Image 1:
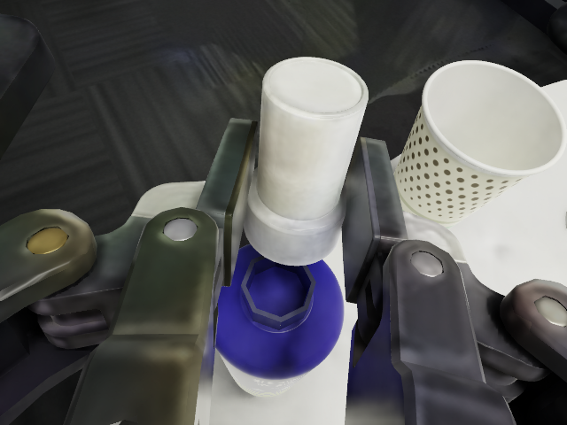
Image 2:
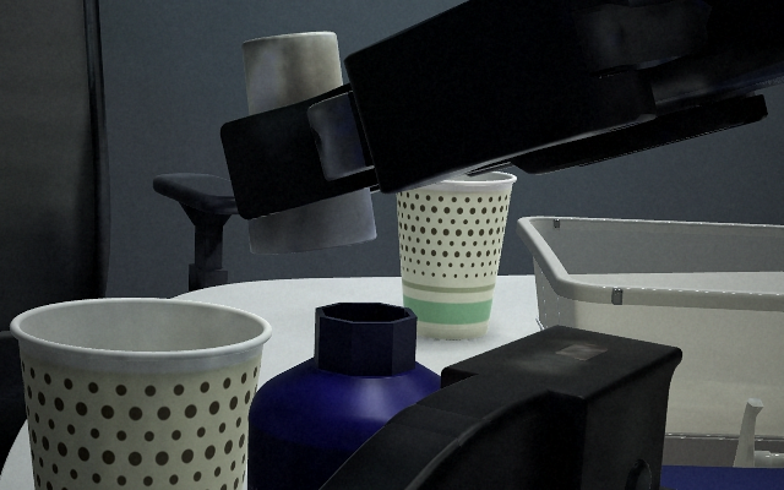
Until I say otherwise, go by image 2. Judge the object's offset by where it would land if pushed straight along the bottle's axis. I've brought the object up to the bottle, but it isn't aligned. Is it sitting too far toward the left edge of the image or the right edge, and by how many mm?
The left edge, 12 mm

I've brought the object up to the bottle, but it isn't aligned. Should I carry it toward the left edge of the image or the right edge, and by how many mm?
The right edge, 12 mm

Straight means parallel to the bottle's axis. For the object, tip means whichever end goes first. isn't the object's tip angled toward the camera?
yes

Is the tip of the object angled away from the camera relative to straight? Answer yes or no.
no

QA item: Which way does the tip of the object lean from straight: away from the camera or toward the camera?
The tip leans 4° toward the camera.

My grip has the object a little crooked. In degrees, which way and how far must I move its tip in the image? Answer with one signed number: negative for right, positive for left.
9°

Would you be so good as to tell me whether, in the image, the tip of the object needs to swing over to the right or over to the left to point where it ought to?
It needs to swing 9° over to the left.

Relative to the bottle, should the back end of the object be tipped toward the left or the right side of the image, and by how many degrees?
Toward the right side, 9 degrees

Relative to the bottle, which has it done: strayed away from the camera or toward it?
away

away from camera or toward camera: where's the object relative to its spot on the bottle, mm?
away from camera, 7 mm

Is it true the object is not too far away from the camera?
No
